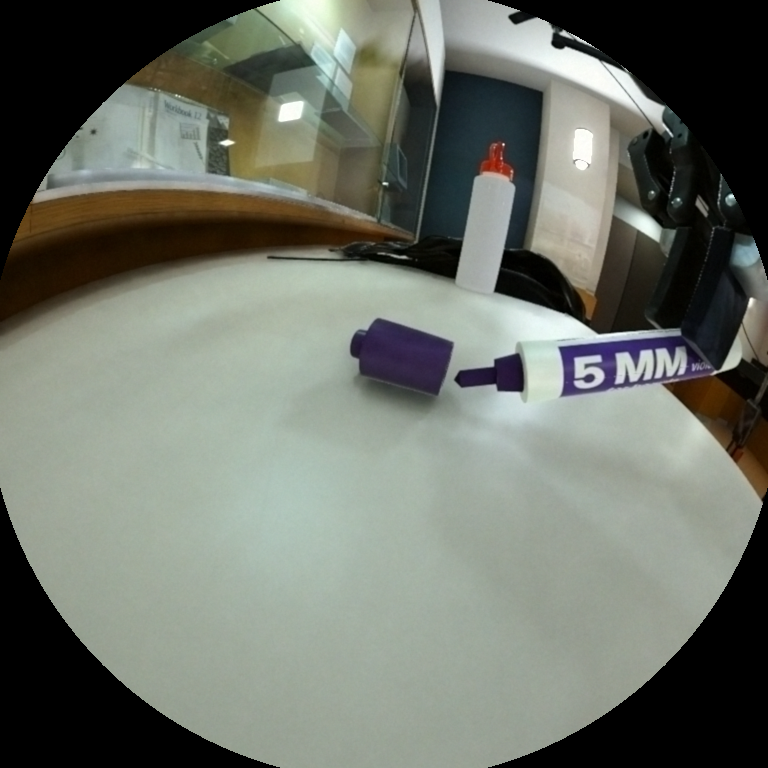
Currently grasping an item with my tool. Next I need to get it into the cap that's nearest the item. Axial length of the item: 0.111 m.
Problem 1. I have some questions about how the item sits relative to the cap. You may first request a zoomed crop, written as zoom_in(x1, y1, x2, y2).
zoom_in(390, 300, 550, 460)
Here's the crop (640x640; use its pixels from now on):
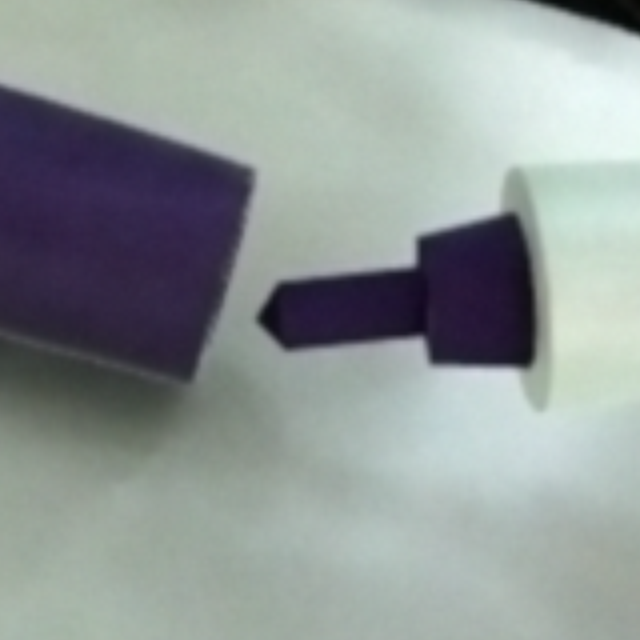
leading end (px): (253, 319)
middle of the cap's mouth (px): (228, 278)
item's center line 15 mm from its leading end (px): (465, 296)
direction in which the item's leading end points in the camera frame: [-0.94, 0.10, 0.32]
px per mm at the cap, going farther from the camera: 0.4
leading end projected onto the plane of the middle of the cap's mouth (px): (218, 308)
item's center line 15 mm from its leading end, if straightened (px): (454, 384)

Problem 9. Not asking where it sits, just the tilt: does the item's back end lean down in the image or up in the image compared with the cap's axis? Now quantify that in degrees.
23° up
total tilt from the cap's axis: 24°
